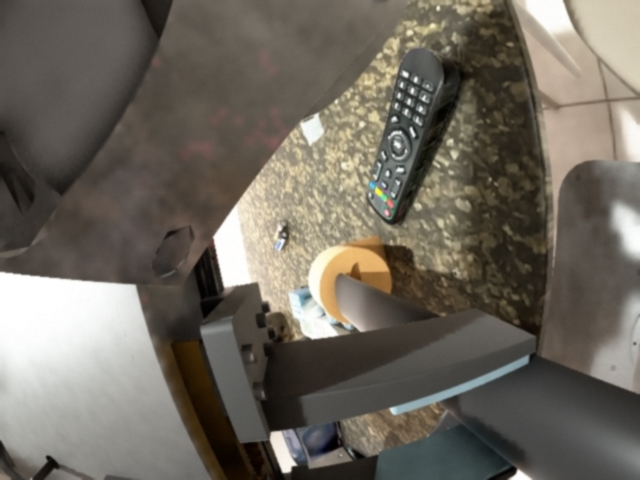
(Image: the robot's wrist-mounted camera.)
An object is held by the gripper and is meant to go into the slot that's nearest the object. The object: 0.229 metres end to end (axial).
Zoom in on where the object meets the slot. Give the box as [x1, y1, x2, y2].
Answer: [300, 230, 420, 350]
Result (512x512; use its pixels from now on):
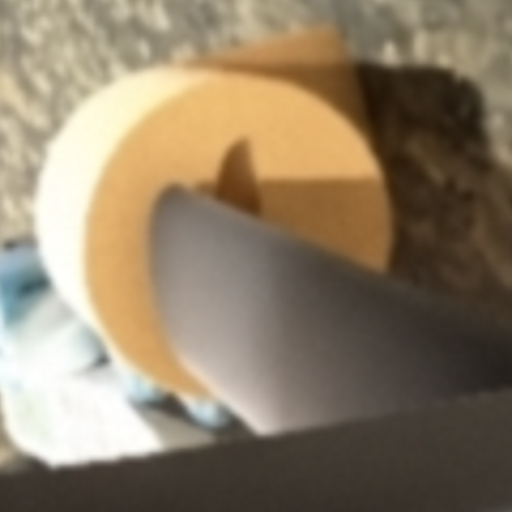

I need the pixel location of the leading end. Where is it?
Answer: (172, 286)

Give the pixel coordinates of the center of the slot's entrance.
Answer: (242, 242)

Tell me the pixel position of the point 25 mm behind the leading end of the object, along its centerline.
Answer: (212, 315)

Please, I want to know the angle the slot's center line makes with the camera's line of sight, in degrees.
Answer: 22

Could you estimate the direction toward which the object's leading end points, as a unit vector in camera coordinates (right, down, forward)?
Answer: [-0.20, -0.02, 0.98]

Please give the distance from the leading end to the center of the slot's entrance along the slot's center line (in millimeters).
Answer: 2.3

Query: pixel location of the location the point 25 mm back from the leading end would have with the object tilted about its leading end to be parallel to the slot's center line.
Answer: (214, 315)

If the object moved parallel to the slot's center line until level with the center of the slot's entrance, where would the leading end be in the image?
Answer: (169, 283)

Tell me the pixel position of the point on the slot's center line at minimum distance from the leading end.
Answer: (246, 244)

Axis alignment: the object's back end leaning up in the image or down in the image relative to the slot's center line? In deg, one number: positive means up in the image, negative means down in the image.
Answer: 0

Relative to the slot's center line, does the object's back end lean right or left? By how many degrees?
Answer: 1° left

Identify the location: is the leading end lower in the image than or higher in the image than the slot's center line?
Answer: lower

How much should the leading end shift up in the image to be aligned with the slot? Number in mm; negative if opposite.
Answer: 7.2
